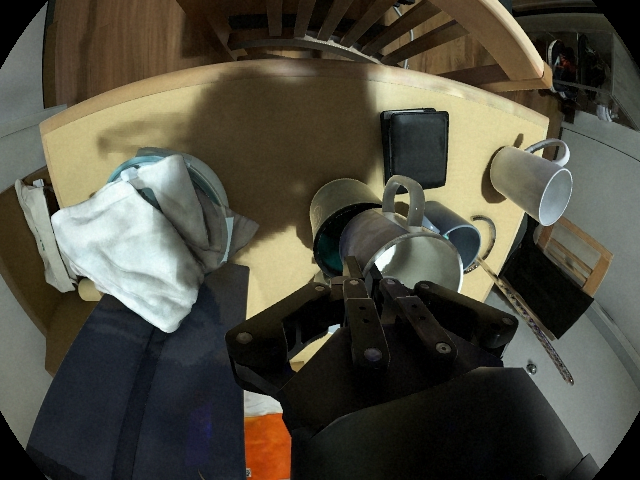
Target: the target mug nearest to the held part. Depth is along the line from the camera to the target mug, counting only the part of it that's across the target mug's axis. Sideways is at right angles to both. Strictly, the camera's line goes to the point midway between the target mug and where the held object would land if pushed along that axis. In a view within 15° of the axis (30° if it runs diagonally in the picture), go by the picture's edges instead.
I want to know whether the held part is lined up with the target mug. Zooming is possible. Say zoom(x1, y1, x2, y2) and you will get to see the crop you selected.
zoom(230, 80, 480, 330)
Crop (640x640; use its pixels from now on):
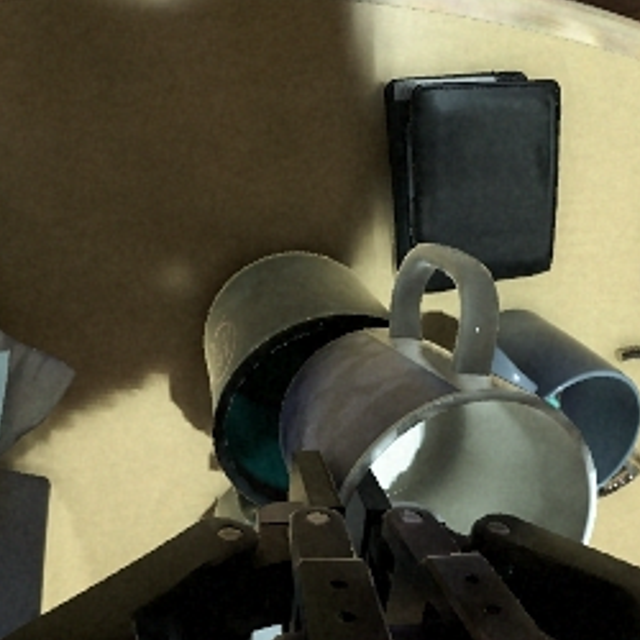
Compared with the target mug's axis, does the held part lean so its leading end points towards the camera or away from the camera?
away
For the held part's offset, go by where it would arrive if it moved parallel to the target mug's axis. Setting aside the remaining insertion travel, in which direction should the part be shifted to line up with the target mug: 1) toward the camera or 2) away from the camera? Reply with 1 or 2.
2
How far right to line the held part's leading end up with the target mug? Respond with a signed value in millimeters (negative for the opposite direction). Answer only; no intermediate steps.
-14.8
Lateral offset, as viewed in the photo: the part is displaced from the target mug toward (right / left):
Right
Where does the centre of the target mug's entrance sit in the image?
[335, 428]
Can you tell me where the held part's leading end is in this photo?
[375, 424]
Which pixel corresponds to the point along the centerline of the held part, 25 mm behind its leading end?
[394, 446]
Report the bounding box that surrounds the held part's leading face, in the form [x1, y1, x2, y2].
[279, 328, 463, 512]
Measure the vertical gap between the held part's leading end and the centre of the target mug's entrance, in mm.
22.4
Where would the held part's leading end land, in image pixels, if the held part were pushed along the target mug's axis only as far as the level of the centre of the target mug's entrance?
[358, 394]
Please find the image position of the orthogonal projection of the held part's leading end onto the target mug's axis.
[350, 460]
